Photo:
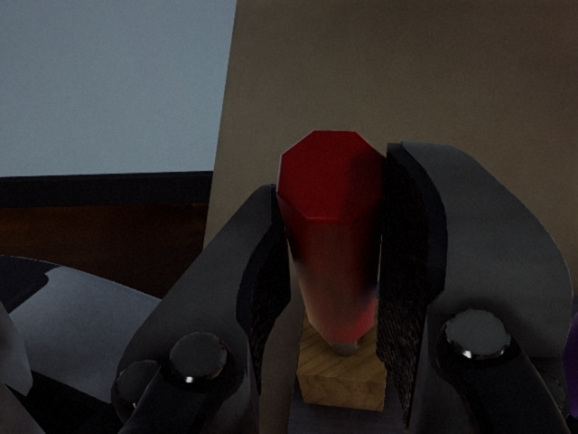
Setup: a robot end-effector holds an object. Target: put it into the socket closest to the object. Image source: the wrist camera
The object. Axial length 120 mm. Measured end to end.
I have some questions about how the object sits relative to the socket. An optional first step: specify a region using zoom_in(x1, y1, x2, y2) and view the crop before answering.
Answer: zoom_in(290, 290, 390, 390)
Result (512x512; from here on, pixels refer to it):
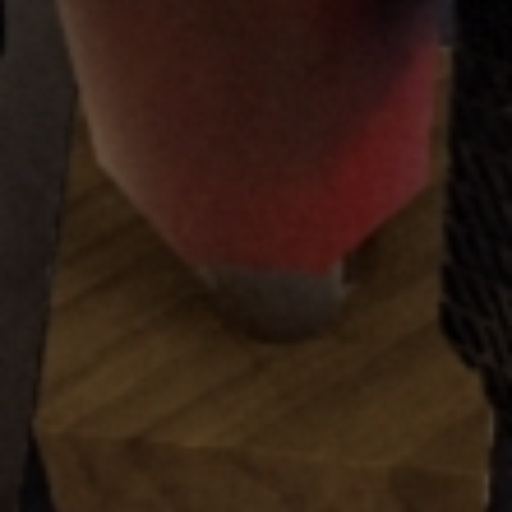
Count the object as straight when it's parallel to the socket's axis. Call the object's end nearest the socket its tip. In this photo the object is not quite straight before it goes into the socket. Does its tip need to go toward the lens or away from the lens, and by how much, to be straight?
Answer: Toward the lens, 8°
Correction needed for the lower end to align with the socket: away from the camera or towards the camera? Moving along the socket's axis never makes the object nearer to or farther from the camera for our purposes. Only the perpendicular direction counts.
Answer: away
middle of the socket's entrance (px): [278, 236]
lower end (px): [278, 284]
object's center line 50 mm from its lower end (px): [261, 56]
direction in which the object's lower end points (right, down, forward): [0.10, 0.43, 0.90]
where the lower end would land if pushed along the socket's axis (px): [279, 290]
